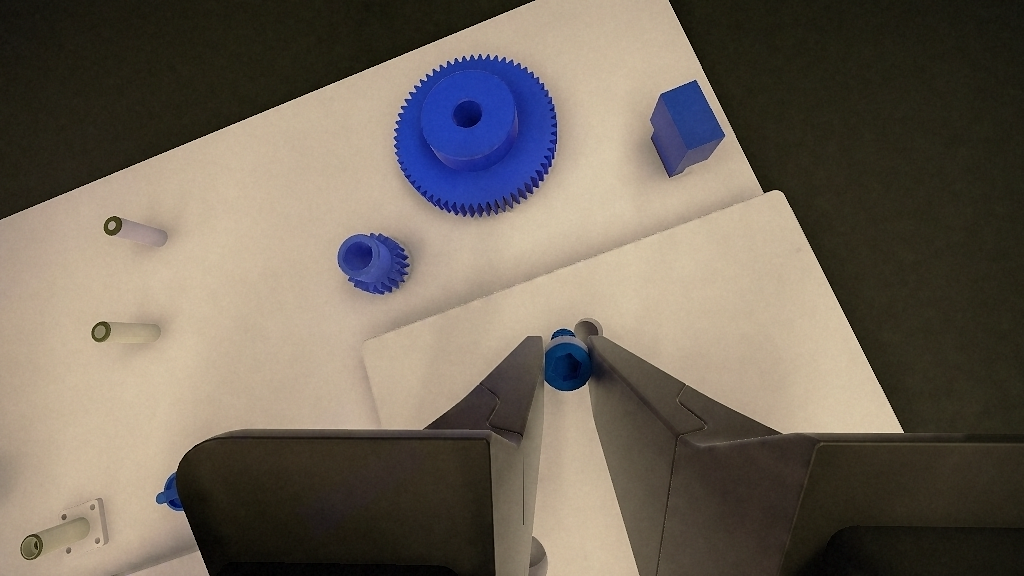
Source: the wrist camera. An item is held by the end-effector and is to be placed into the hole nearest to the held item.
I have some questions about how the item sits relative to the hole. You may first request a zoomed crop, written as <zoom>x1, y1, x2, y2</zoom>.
<zoom>500, 300, 610, 410</zoom>
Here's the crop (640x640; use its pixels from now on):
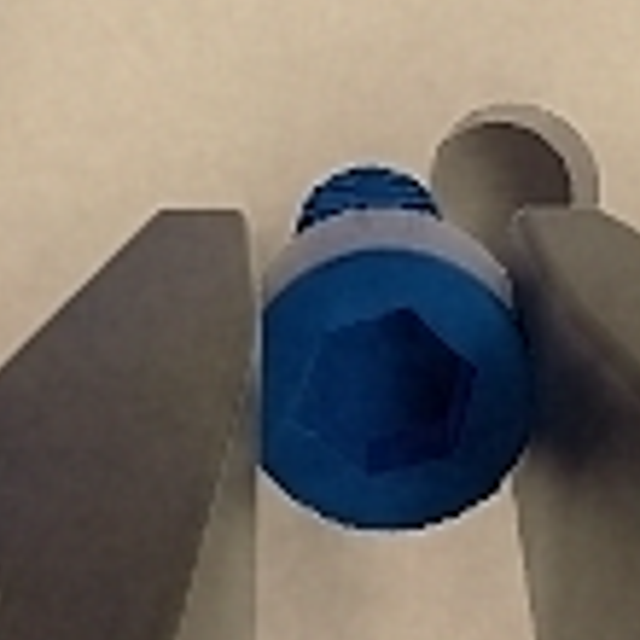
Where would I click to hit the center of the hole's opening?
[514, 186]
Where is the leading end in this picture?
[370, 237]
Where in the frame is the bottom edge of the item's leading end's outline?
[370, 311]
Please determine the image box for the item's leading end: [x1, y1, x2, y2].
[294, 164, 446, 310]
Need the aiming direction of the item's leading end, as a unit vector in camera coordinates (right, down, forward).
[0.09, -0.11, 0.99]
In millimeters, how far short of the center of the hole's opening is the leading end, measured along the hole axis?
Hard to tell from nearly end-on: roughly 0 to 11 mm. A look from the side would help.
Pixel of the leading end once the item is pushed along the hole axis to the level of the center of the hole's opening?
[369, 238]
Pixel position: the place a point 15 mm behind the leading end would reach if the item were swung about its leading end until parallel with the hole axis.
[373, 232]
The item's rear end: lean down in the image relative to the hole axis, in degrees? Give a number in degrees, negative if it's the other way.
14.7
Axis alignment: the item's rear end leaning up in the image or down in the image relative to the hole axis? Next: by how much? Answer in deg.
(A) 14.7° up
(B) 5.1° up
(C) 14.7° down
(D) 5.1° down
C
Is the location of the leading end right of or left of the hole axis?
Left
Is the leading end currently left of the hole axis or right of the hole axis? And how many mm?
8.1 mm left
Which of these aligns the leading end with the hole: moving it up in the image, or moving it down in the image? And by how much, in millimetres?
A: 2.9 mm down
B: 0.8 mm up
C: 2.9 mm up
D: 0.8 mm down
C
